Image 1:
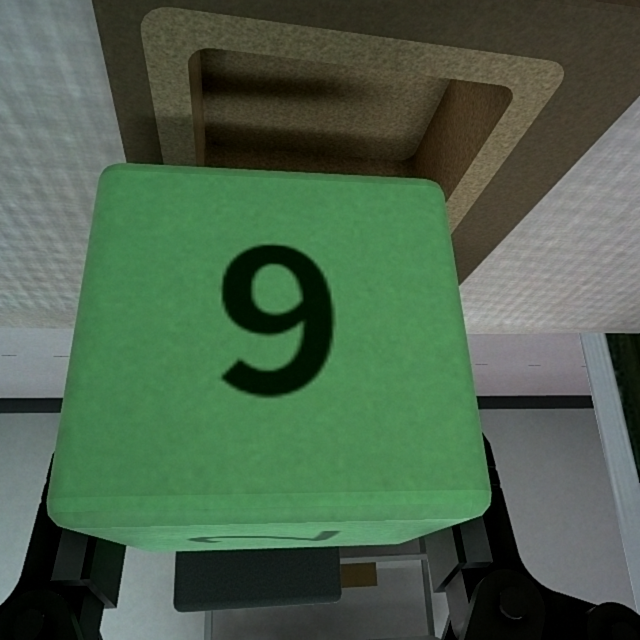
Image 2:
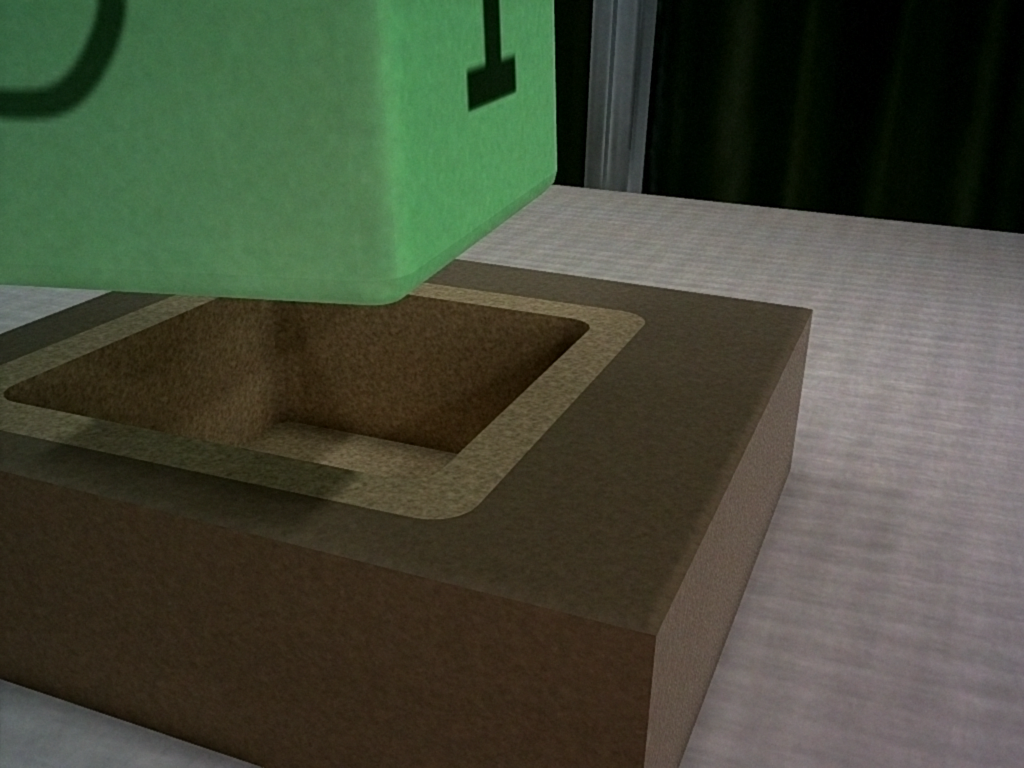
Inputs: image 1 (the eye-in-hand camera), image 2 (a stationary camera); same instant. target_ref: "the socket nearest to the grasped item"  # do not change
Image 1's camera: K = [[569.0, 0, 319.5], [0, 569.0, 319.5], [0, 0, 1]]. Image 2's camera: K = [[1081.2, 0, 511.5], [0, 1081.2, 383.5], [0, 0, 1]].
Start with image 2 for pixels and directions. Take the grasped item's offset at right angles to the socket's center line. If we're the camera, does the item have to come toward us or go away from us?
away from us
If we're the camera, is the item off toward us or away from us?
toward us
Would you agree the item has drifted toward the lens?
Yes
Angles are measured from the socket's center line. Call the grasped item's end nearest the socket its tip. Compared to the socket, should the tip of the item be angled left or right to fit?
Left.
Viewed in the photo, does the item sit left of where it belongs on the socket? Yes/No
Yes
